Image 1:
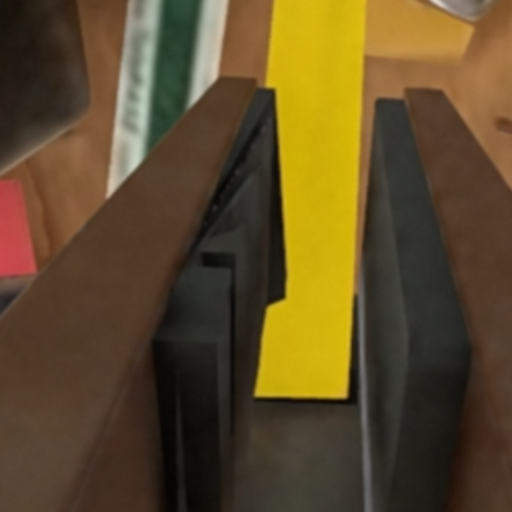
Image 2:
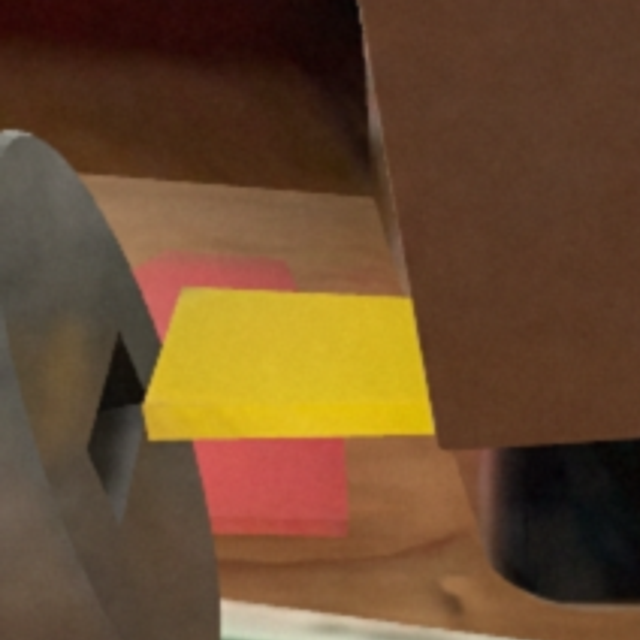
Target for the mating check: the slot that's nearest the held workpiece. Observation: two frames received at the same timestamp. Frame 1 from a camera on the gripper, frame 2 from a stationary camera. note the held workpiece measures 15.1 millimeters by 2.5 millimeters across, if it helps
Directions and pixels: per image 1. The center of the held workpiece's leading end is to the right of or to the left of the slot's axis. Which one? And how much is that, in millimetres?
Left, 0.7 mm
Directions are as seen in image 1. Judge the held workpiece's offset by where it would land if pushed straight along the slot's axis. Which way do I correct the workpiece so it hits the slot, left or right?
right
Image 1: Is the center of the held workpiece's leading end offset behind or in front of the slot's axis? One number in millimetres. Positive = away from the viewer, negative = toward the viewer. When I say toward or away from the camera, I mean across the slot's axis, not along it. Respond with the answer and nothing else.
-3.8
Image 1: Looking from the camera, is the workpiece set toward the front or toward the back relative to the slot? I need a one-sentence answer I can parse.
It is set toward the front.
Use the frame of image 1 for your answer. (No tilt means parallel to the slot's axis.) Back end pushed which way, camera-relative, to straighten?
Toward the camera.
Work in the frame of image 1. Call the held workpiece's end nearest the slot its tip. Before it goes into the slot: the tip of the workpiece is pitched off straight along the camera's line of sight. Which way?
Toward the lens
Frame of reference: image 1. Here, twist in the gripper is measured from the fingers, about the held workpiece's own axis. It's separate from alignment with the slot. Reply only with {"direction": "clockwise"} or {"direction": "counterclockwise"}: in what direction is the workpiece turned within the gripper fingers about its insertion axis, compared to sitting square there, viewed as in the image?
{"direction": "counterclockwise"}
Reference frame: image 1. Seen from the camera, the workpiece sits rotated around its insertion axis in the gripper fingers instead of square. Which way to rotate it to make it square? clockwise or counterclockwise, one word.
clockwise
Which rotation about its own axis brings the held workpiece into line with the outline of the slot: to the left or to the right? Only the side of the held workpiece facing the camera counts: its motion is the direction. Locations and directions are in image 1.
Left
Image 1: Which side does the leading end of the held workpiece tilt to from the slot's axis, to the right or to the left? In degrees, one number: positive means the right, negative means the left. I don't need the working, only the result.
-6.7
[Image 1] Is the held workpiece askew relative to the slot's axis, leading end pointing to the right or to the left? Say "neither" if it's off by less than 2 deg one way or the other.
Left
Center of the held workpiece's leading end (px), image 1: (290, 389)
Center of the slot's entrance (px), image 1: (295, 383)
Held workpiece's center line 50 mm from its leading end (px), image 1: (319, 27)
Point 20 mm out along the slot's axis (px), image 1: (289, 286)
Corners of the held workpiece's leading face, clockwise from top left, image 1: (235, 382), (344, 383), (346, 397), (234, 396)
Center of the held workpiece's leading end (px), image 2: (165, 360)
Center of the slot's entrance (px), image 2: (119, 424)
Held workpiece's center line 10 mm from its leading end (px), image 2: (324, 362)
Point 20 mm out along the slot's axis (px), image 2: (421, 363)
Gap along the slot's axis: 4.3 mm
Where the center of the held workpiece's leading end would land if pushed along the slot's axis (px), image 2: (98, 373)
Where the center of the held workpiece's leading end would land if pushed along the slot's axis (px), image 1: (292, 408)
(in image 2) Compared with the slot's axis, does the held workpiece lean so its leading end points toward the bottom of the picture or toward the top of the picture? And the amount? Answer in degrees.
Up, 12.8 deg
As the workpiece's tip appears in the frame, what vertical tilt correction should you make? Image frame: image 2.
Tip tilted down
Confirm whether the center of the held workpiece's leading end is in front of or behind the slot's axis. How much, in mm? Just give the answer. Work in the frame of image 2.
In front, 1.5 mm
